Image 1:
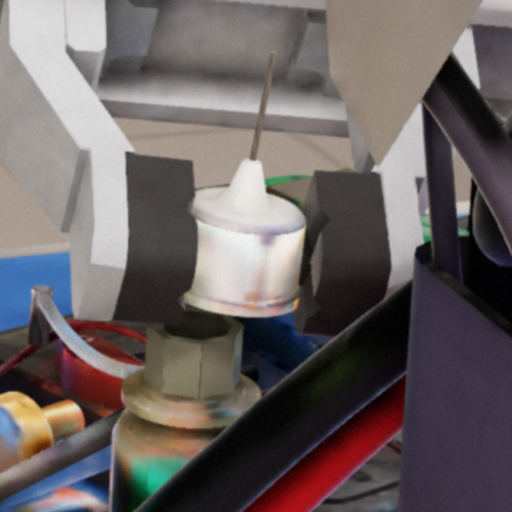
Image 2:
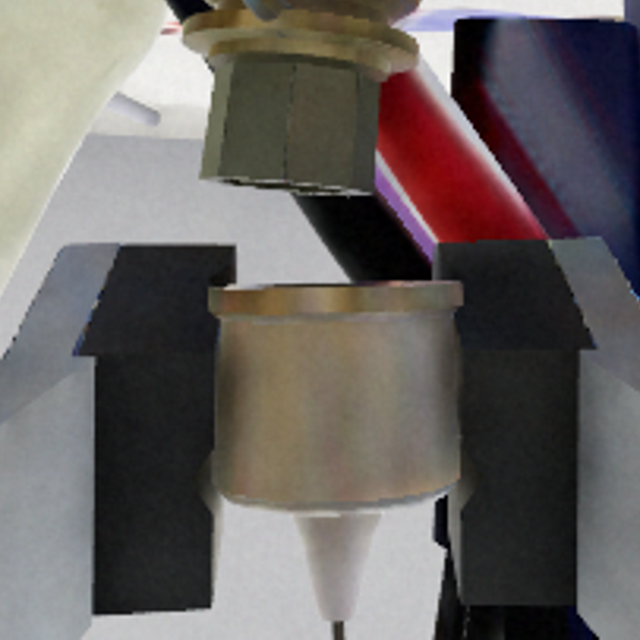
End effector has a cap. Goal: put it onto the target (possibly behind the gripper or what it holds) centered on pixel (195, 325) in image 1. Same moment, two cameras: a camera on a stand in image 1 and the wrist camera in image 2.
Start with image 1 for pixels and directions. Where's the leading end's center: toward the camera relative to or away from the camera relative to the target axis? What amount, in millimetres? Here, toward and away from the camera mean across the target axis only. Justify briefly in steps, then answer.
Image 1: leading end at (231, 290), target at (195, 325)
Image 2: leading end at (335, 284), target at (286, 187)
Let g be the gap along the axis, d the offset away from image 1's camera, and s the offset to the right in image 1
s ≈ 4.9 mm
In image 1 it looks 5.1 mm out along the axis: 0.92 g + 0.38 d = 5.1
In image 2 it looks 6.5 mm out along the axis: 1.0 g - 0.05 d + 0.01 s = 6.5
Solving: g = 6.4 mm, d = -2.0 mm
So: Toward, 2.0 mm
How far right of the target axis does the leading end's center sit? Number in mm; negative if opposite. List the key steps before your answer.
Leading end at (231, 290), target at (195, 325)
Gap along the axis ≈ 6.4 mm
Pushed straight on, it lands at (229, 332)
Its miss has a component of 34.3 px right
Scale that way ≈ 7.07 px/mm
Offset = 34.3 / 7.07 = 4.9 mm
So: 4.9
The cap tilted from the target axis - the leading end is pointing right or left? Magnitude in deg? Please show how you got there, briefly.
Leading end at (231, 290)
30 mm back along its center line: (263, 87)
If it were straight, that would be at (244, 86)
The difference has a component of 19.5 px right
At about 7.31 px/mm, that's 19.5 / 7.31 = 2.7 mm
Its rear end leans asin(2.7 / 30) = 5° that way, so its leading end points left
So: Left, 5 degrees
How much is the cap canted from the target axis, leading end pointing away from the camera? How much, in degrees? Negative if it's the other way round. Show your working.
If it were straight, the cap would be seen about 68° from end-on
It's seen about 70° from end-on
Its rear end leans 70 - 68 = 2° away from the camera, so its leading end points toward the camera
So: -2
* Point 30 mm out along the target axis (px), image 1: (206, 124)
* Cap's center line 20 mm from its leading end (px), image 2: (337, 631)
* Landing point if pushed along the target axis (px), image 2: (342, 193)
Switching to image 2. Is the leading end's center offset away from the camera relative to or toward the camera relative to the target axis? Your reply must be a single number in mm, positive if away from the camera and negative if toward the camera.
2.6
